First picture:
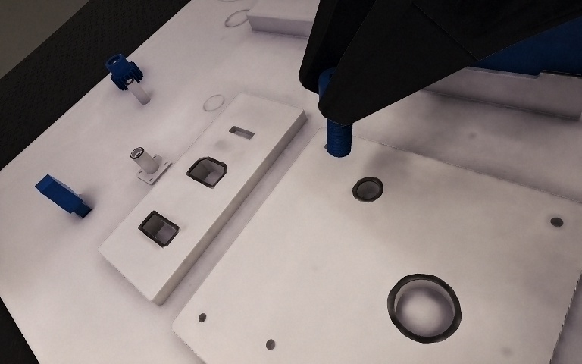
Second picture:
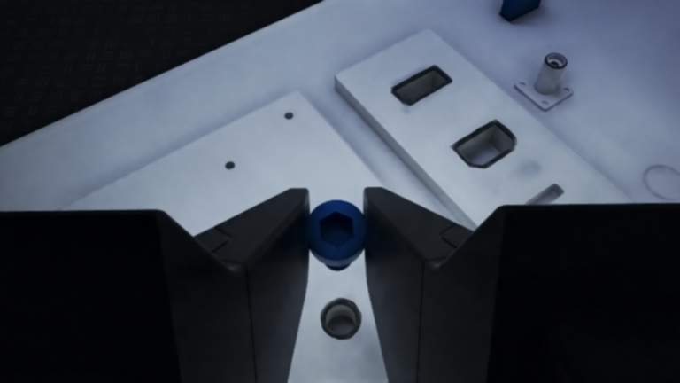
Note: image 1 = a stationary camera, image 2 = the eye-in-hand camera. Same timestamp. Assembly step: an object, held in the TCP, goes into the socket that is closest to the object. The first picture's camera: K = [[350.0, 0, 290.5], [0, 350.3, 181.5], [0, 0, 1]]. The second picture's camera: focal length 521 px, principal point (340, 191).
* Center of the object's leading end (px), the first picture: (338, 149)
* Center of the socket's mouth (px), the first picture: (367, 189)
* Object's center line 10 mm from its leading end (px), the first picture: (339, 126)
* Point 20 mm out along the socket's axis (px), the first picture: (359, 159)
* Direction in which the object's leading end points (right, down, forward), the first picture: [0.08, 0.67, 0.74]
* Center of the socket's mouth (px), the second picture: (340, 318)
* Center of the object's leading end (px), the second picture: (337, 254)
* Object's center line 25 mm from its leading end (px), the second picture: (336, 232)
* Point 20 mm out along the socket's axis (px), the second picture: (339, 293)
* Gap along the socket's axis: 30.2 mm
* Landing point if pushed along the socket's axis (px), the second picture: (339, 298)
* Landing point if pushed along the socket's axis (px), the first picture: (354, 197)
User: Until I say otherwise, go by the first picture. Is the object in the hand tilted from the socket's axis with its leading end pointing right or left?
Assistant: Left
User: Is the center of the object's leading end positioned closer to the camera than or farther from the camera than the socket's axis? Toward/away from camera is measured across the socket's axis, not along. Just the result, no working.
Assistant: Closer
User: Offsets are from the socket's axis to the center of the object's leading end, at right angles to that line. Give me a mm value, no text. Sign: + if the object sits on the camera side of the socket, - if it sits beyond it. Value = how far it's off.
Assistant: 1.8
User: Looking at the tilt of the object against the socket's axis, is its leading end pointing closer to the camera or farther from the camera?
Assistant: Closer
